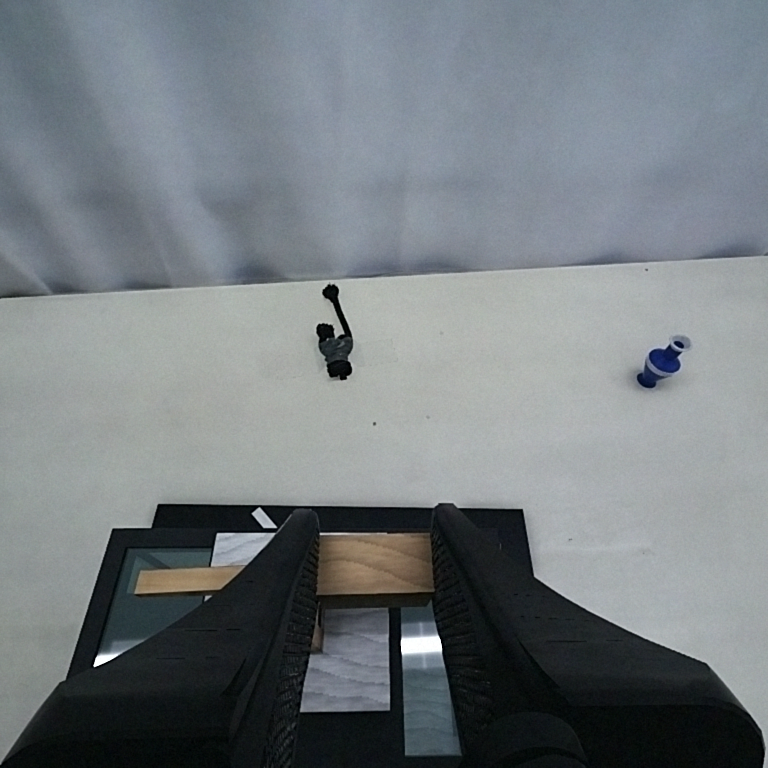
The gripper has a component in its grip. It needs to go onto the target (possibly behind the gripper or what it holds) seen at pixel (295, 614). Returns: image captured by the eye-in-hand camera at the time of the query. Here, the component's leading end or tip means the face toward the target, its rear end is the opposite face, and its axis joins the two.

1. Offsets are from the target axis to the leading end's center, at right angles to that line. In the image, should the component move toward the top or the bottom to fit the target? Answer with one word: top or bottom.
bottom

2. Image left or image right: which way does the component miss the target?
Image right
